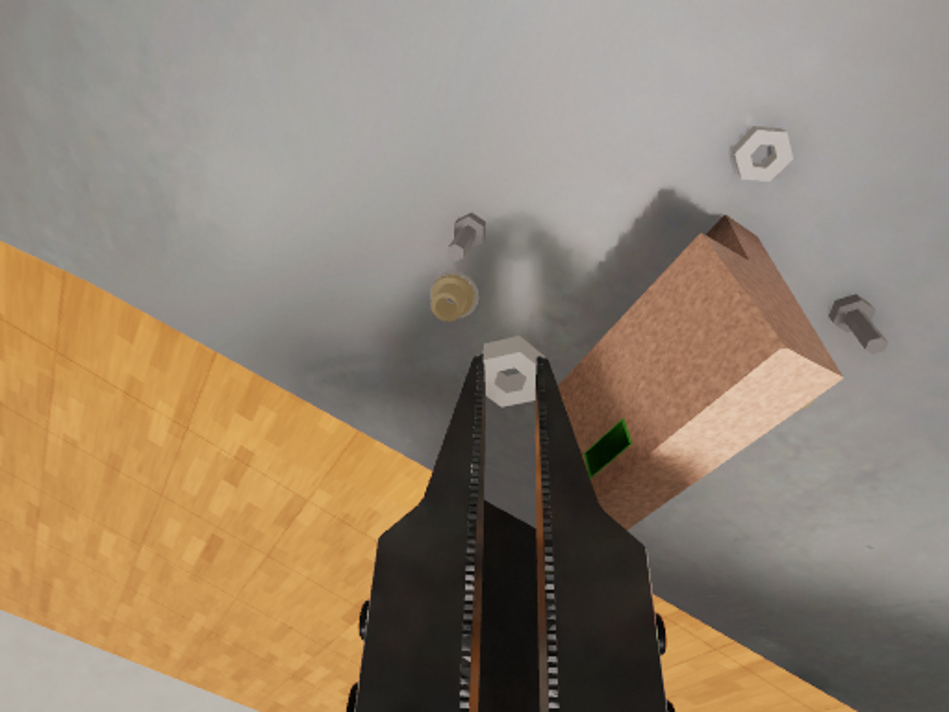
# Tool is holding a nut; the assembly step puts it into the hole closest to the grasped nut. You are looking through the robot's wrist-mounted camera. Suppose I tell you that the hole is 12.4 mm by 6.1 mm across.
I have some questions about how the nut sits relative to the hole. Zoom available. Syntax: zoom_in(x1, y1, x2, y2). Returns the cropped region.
zoom_in(440, 210, 780, 550)
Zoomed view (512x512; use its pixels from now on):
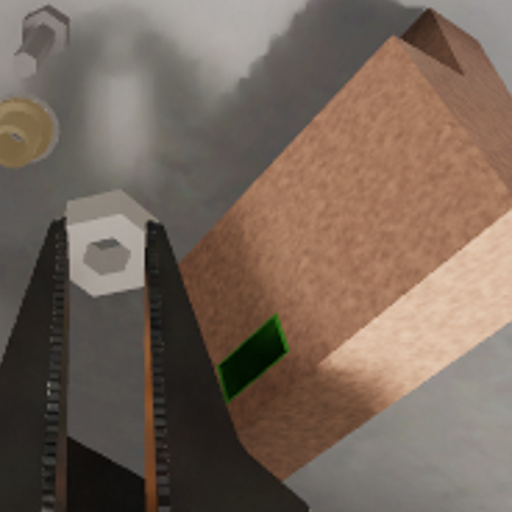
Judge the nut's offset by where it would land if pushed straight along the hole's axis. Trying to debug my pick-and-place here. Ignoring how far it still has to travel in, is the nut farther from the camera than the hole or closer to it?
Closer
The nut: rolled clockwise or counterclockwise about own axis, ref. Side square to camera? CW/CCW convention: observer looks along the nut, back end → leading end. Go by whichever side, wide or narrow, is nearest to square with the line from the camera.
clockwise
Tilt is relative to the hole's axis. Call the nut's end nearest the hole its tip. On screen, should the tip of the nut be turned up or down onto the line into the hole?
up
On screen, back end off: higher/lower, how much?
Higher, 15°
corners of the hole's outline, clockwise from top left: [219, 365], [274, 316], [286, 352], [228, 400]
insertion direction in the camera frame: [0.87, 0.33, 0.37]
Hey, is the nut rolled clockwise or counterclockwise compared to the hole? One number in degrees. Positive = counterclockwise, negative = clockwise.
2
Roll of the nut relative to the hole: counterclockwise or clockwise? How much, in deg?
2 degrees counterclockwise
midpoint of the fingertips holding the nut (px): [107, 213]
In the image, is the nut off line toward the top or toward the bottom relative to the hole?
Toward the top
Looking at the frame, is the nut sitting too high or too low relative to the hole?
Too high
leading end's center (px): [144, 273]
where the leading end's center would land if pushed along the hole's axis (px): [287, 325]
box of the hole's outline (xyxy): [219, 316, 286, 400]
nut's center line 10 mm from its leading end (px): [85, 227]
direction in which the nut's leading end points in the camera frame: [0.74, 0.57, 0.36]
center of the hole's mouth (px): [251, 359]
